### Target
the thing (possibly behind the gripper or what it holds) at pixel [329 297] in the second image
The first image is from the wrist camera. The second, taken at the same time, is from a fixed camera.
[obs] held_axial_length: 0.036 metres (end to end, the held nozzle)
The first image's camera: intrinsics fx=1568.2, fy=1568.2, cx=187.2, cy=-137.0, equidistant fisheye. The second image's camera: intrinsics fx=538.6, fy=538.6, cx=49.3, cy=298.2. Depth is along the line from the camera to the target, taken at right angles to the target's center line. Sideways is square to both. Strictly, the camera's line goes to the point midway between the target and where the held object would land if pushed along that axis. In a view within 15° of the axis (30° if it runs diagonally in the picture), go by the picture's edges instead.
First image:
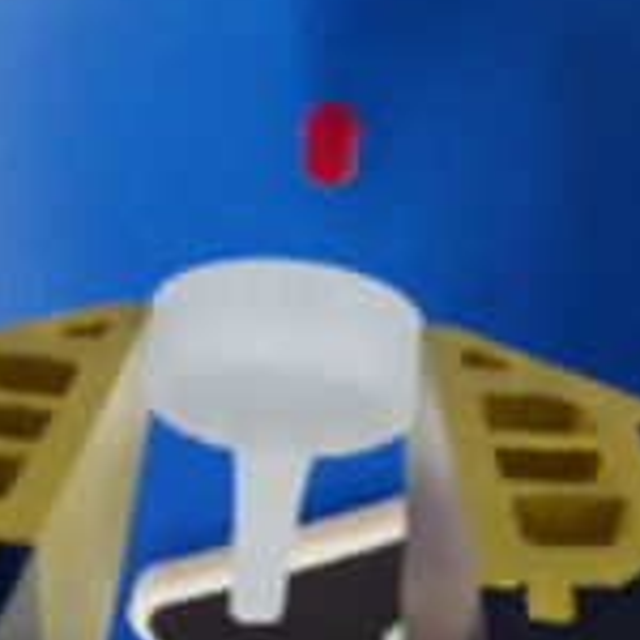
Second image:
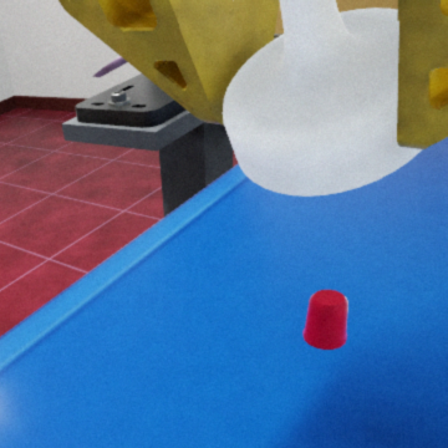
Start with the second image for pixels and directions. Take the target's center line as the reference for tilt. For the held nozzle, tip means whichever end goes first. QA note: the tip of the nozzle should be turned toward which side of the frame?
Left
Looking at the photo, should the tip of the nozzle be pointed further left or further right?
It should be pointed further left.
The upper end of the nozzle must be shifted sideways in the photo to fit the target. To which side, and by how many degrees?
Right, 11°
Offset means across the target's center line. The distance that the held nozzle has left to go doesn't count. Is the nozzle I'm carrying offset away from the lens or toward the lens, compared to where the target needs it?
It's offset away from the lens.
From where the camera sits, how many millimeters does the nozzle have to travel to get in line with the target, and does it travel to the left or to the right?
3 mm, to the right
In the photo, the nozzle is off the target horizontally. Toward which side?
The left side
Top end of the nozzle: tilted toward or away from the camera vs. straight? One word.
toward
